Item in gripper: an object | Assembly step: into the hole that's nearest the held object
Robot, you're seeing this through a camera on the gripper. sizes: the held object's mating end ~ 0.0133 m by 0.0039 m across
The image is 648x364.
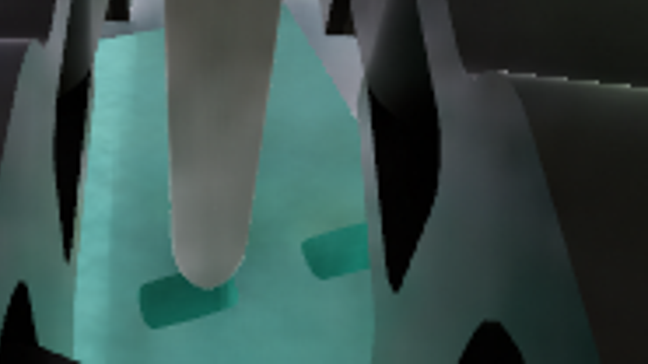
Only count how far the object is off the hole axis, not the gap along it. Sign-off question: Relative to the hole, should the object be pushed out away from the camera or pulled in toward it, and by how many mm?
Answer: Out away from the camera, 5 mm

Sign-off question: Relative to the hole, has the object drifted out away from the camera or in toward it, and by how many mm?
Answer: In toward the camera, 5 mm

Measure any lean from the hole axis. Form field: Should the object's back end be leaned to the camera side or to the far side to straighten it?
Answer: The back end should be leaned 2° to the camera side.

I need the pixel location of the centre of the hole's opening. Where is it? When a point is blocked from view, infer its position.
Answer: (188, 295)

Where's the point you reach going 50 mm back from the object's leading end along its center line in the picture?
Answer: (217, 64)

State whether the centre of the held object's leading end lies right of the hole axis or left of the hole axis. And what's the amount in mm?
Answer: Right, 3 mm

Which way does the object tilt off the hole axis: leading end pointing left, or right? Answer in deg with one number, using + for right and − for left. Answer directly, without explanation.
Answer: 0

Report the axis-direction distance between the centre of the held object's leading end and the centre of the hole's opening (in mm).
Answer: 13 mm

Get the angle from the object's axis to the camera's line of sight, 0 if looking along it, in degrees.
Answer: 32°

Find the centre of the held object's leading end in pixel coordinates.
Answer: (207, 281)

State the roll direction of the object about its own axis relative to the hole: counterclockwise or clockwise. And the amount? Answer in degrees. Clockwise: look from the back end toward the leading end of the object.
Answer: Clockwise, 15°

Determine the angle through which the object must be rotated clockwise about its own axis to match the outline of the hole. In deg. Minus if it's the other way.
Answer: -15

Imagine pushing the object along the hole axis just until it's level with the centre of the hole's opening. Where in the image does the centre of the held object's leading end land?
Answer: (204, 321)
